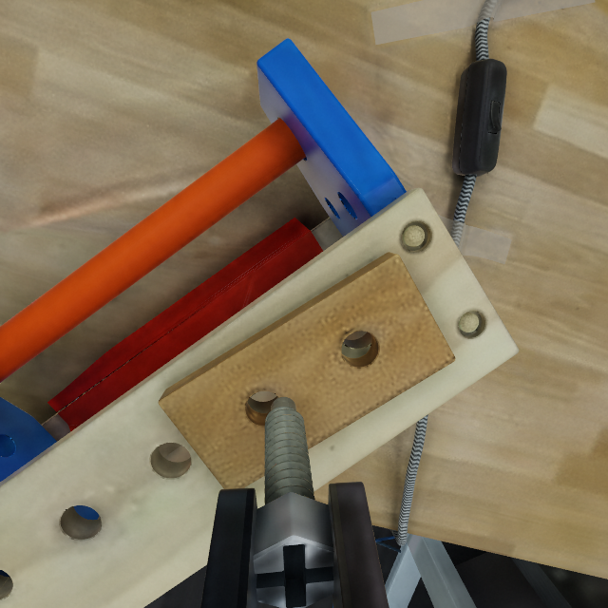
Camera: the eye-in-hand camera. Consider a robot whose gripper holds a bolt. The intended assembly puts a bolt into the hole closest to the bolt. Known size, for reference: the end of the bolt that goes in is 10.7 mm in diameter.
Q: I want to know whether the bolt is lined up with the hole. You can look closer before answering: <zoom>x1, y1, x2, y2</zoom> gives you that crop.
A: <zoom>130, 290, 380, 540</zoom>
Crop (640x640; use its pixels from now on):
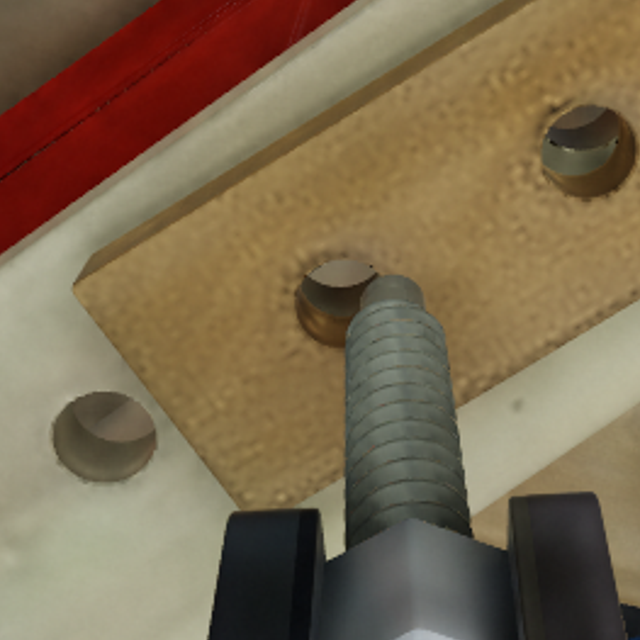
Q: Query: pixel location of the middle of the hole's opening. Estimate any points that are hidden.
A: [343, 305]
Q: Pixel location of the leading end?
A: [392, 298]
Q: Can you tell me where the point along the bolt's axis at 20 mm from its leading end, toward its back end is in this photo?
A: [400, 421]
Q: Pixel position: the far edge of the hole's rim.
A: [344, 350]
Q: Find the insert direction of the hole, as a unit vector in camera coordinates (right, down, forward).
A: [-0.09, -0.20, 0.98]
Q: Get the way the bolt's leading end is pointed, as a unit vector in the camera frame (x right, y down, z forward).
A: [-0.09, -0.36, 0.93]
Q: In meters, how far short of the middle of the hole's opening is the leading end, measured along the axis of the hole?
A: 0.0107 m
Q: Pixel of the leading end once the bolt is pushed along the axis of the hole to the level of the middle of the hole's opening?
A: [389, 260]
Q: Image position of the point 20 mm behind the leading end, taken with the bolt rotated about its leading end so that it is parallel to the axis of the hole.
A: [399, 391]
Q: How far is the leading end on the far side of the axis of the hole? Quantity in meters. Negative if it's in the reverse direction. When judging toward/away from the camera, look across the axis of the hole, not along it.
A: -0.0058
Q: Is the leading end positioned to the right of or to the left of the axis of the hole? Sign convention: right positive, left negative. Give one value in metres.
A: +0.0059
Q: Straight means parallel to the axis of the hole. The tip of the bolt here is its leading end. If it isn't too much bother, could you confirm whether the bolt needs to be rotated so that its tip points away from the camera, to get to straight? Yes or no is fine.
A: Yes
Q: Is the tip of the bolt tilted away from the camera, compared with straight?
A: No
